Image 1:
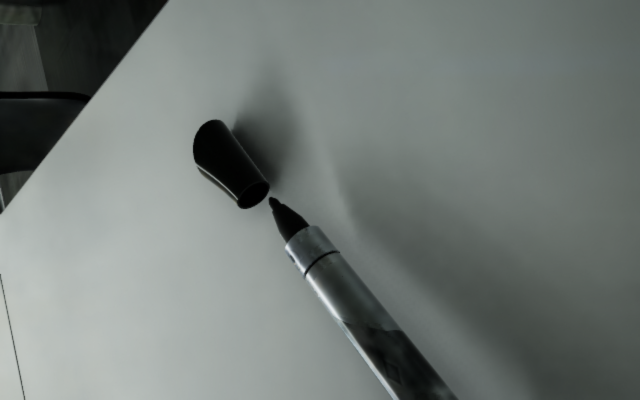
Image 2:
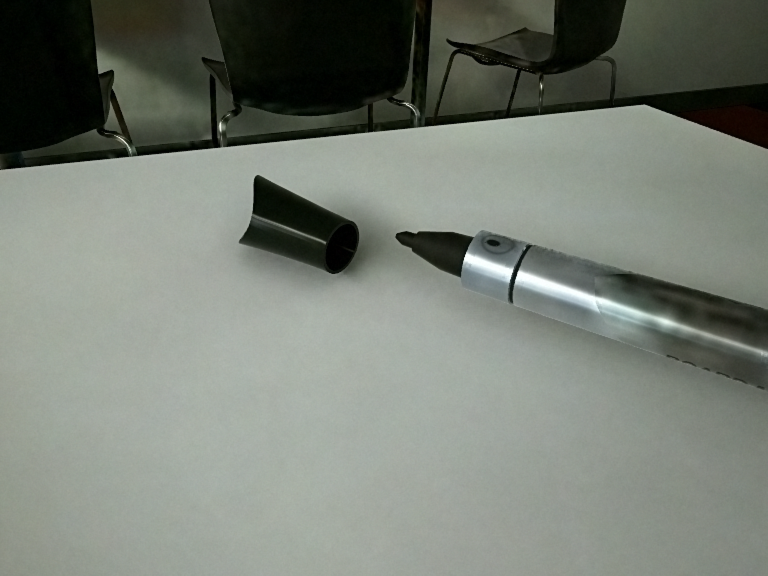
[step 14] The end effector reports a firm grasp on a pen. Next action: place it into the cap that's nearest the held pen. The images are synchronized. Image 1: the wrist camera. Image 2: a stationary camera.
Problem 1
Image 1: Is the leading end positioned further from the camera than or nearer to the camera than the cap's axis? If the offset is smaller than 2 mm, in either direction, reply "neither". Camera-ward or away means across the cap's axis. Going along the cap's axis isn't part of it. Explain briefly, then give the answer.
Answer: Image 1: leading end at [269, 197], cap at [253, 194]
Image 2: leading end at [396, 235], cap at [341, 247]
Let g be the gap along the axis, d the offset away from image 1's camera, and s the offset to the right in image 1
s ≈ 4.3 mm
In image 1 it looks 4.7 mm out along the axis: 0.85 g + 0.53 d - 0.01 s = 4.7
In image 2 it looks -8.9 mm across the axis (down is positive): 1.0 d + 0.08 s = -8.9
Solving: g = 11.3 mm, d = -9.2 mm
=> Nearer
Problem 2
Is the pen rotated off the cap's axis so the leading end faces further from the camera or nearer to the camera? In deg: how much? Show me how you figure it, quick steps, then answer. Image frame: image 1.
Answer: If it were straight, the pen would be seen about 59° from end-on
It's seen about 56° from end-on
Its tail end leans 59 - 56 = 3° nearer to the camera, so its leading end points further from the camera
=> Further, 3°
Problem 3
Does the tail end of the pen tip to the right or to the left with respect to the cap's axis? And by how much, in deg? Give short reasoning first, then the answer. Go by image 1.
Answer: Leading end at [269, 197]
50 mm back along its center line: [345, 296]
If it were straight, that would be at [350, 296]
The difference has a component of 3.5 px to the left
At about 3.0 px/mm, that's 3.5 / 3.0 = 1.2 mm
Its tail end leans asin(1.2 / 50) = 1° that way, so its leading end points to the right
=> Left, 1°
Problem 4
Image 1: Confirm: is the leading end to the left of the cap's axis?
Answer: No
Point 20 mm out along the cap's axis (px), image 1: [280, 228]
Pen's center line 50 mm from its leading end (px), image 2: [579, 292]
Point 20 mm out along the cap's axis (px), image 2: [401, 273]
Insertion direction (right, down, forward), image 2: [-0.81, -0.37, 0.45]
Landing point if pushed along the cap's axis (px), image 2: [362, 222]
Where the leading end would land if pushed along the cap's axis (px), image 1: [254, 178]
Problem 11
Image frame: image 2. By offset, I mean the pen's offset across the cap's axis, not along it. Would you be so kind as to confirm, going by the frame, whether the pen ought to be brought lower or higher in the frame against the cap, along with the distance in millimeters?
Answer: Lower, 8.7 mm
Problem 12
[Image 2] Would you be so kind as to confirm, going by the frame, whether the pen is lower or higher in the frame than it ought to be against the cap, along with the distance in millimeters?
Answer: Higher, 8.7 mm
